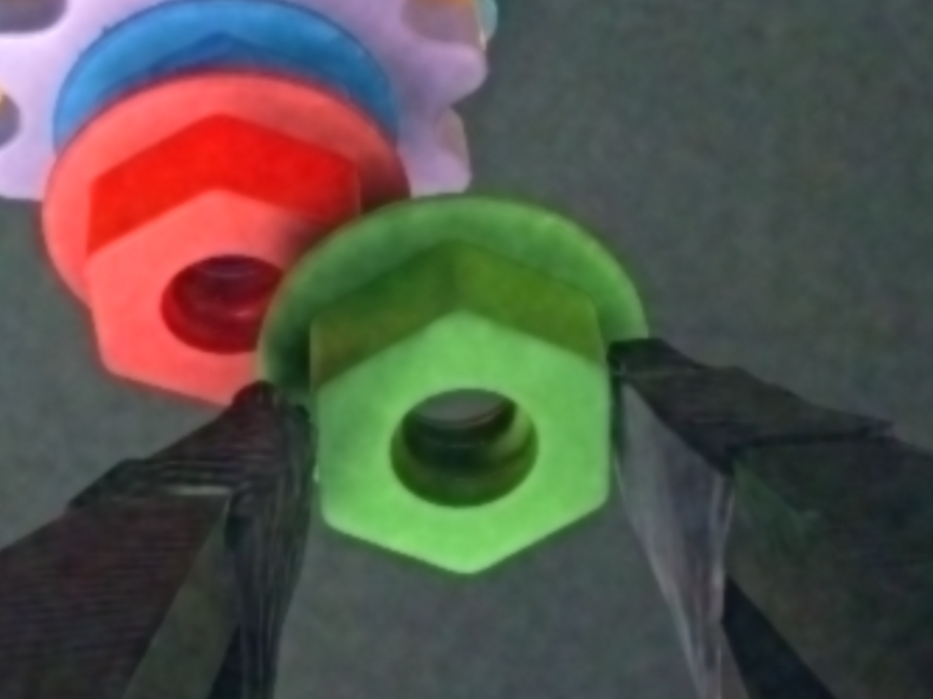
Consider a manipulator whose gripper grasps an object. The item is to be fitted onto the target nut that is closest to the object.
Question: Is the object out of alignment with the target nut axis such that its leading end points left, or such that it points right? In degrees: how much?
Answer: right, 1.4°
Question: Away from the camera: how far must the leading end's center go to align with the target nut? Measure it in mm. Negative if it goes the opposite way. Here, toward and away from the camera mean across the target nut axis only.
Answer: -3.3
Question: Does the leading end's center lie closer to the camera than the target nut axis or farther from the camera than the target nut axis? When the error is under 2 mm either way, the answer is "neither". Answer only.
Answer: farther
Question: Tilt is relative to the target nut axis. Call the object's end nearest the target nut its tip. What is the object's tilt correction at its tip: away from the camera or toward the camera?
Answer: The tip needs 11.1° toward the camera.
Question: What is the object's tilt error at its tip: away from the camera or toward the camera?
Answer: The tip is off by 11.1° away from the camera.
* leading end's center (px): [452, 354]
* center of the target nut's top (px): [229, 308]
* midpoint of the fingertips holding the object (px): [458, 396]
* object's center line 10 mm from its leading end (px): [461, 426]
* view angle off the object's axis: 36.5°
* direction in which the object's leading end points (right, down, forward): [-0.08, -0.44, 0.90]
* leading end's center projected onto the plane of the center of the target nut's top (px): [447, 315]
